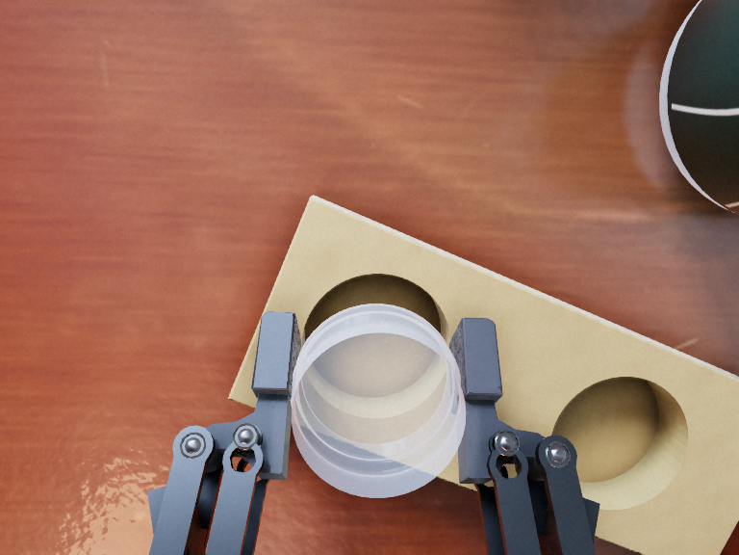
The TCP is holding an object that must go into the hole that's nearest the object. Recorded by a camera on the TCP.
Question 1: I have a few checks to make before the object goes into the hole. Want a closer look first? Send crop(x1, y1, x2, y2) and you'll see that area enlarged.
crop(160, 190, 490, 520)
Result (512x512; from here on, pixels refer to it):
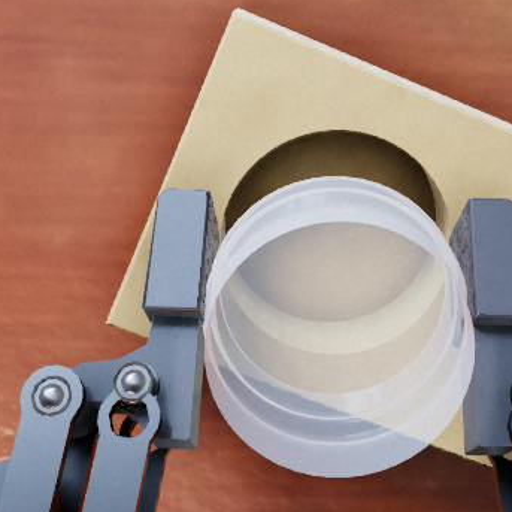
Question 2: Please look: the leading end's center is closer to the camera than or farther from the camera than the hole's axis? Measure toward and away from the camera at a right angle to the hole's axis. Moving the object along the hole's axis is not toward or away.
Farther
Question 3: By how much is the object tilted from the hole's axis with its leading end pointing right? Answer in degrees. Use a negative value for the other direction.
2
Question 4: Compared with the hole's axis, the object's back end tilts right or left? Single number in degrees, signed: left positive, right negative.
2
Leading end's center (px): (333, 287)
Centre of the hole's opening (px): (336, 244)
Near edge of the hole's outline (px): (312, 132)
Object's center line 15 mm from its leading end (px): (337, 324)
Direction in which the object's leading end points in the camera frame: [-0.03, -0.17, 0.99]
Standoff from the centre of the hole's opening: 11.6 mm
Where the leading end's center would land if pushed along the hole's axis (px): (328, 264)
